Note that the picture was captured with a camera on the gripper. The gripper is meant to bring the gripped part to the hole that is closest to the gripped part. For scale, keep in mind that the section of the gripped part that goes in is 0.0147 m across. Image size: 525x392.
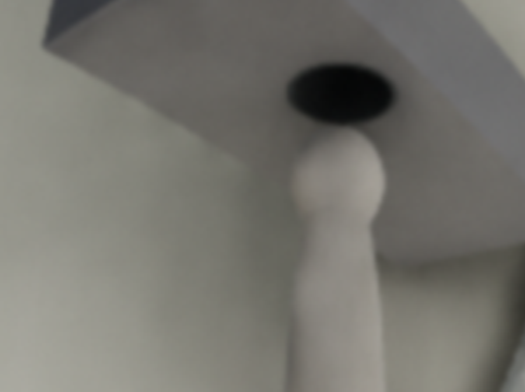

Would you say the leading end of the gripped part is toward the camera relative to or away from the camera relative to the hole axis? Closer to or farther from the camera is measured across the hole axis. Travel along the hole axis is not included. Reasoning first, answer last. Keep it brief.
Leading end at (337, 131), hole at (341, 94)
Gap along the axis ≈ 2.2 mm
Pushed straight in, it lands at (337, 120)
Its miss has a component of 25.5 px away from the camera
Scale that way ≈ 3.45 px/mm
Offset = 25.5 / 3.45 = 7.4 mm
Final answer: away
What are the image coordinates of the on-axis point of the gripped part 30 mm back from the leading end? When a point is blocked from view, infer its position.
(335, 295)
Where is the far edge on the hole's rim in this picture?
(341, 121)
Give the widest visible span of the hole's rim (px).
100 px
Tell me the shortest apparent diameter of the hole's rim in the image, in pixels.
56 px
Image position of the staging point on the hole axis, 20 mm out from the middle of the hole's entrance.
(339, 201)
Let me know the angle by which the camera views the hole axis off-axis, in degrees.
54°
